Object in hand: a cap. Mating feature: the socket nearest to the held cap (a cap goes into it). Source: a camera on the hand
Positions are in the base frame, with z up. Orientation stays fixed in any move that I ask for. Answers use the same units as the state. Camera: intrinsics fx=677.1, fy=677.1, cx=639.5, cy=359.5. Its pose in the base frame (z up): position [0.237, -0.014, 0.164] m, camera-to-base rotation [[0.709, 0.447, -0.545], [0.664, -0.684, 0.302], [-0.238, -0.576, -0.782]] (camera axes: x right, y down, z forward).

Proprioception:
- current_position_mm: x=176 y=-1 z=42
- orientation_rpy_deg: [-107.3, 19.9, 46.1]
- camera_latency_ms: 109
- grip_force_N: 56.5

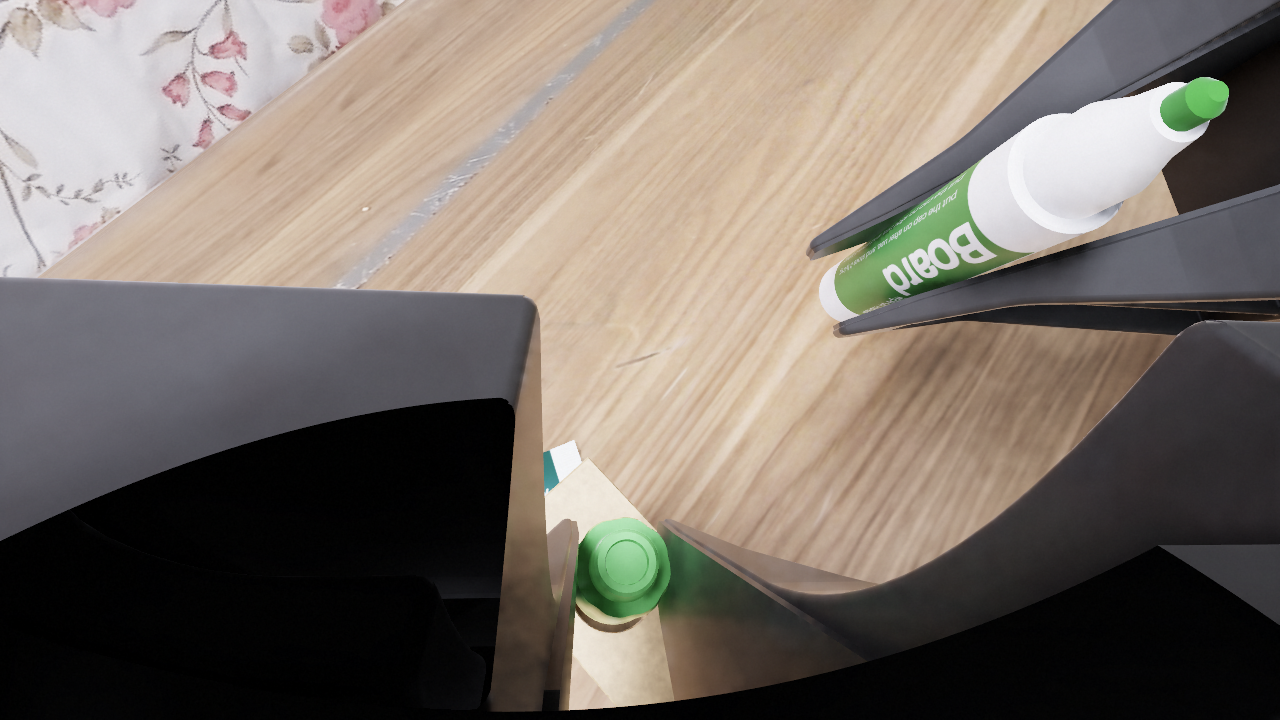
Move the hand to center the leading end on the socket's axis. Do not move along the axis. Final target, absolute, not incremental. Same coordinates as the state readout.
x=176 y=-1 z=42
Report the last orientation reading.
[-107.3, 19.9, 46.1]
